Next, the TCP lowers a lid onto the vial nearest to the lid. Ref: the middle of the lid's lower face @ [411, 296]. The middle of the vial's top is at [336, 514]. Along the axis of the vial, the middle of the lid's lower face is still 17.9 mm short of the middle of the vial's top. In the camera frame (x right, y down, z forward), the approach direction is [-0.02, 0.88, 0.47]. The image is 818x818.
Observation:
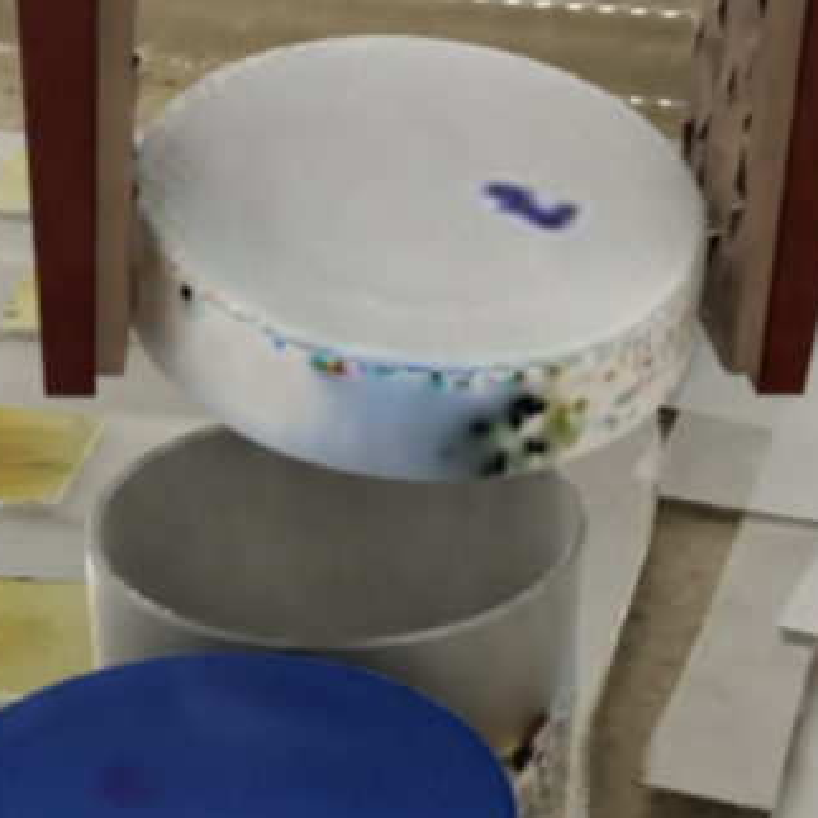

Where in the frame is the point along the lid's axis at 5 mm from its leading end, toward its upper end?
[417, 242]

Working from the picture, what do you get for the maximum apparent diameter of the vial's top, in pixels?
503

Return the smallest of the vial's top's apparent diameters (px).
241

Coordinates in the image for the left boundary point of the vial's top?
[82, 519]

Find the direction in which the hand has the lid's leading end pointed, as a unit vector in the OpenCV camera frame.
[-0.12, 0.75, 0.65]

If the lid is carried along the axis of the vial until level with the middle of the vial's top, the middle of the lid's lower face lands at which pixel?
[413, 505]

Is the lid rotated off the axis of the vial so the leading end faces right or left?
left

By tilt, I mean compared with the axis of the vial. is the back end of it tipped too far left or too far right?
right

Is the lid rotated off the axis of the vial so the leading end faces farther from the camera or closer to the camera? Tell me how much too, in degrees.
13 degrees farther

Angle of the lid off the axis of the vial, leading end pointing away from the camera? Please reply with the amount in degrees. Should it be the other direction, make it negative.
13

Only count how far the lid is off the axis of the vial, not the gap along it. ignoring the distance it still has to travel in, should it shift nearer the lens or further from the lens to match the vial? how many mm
nearer the lens, 1.3 mm
